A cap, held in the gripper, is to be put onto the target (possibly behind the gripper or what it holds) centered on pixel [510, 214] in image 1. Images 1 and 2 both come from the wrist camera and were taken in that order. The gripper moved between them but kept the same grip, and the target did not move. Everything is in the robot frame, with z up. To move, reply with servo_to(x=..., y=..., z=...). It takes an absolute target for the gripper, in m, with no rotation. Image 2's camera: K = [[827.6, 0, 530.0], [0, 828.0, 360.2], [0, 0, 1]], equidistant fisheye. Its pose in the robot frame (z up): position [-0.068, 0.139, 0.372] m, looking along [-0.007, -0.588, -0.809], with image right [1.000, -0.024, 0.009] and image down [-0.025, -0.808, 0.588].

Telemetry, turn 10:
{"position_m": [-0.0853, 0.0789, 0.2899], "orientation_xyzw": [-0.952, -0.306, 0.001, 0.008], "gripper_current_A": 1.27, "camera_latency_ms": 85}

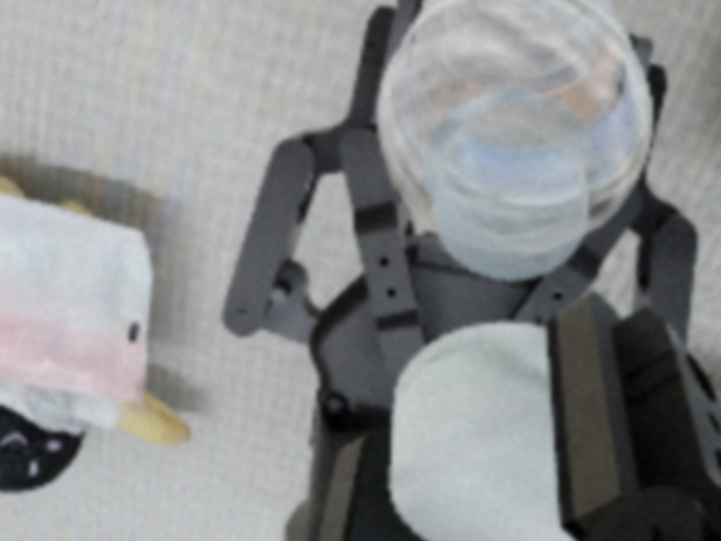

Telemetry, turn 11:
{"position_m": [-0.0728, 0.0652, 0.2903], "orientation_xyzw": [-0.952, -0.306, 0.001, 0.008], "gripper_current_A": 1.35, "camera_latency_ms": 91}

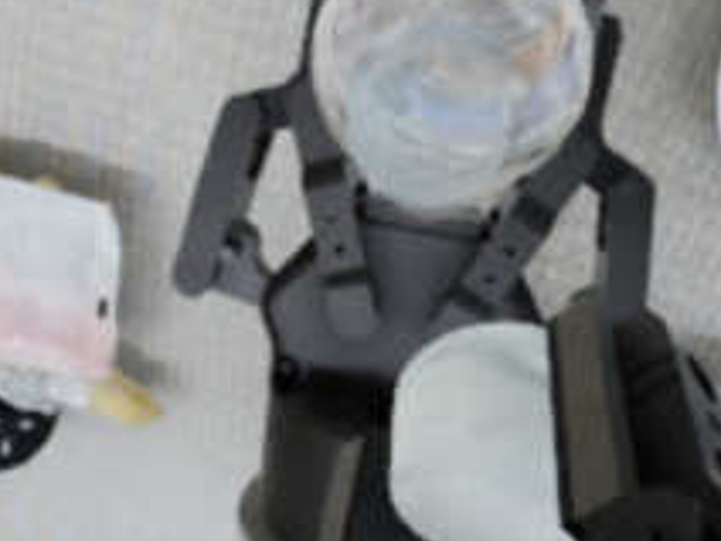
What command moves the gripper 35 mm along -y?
servo_to(x=-0.0728, y=0.0302, z=0.2903)
